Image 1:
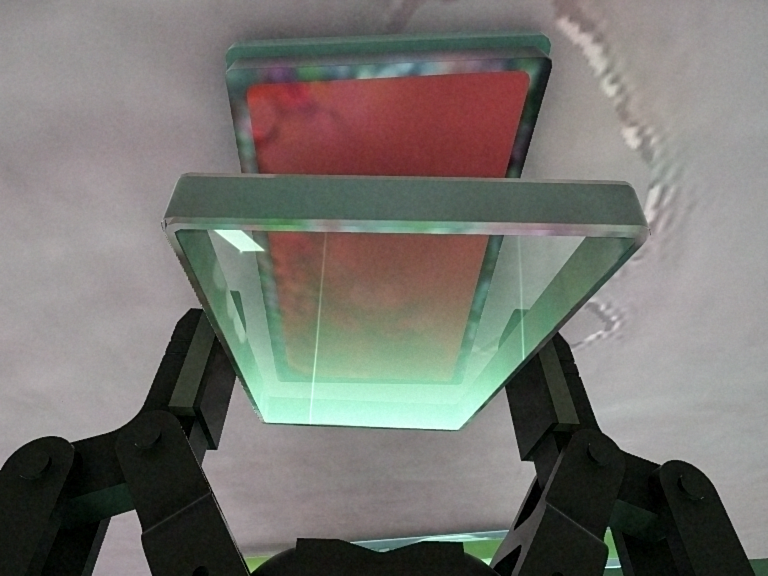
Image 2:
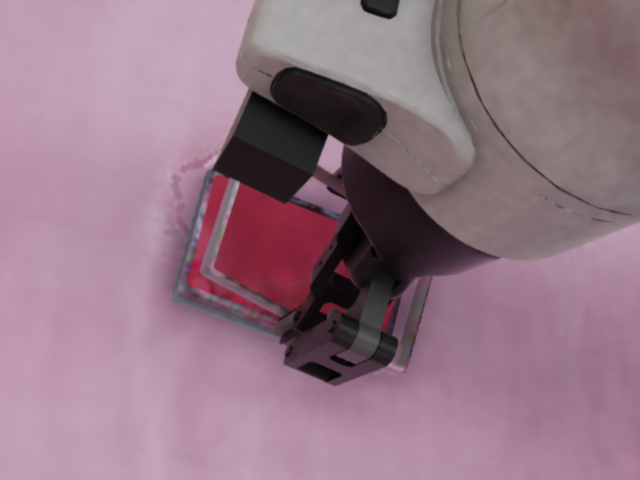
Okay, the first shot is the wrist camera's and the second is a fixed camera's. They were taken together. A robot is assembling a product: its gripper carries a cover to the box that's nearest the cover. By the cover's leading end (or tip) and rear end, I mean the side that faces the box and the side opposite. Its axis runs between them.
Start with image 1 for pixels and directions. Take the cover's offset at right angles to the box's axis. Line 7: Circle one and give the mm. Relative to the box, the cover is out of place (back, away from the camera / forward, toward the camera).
Back, away from the camera, 6 mm
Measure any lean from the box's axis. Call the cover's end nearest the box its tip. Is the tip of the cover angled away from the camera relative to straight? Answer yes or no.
no
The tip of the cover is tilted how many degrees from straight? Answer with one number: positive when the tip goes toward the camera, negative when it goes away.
+16°
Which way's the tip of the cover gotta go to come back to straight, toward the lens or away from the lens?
Away
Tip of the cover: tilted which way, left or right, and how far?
2° to the right
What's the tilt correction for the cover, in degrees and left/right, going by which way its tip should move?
2° left
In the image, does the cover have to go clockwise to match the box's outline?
No.
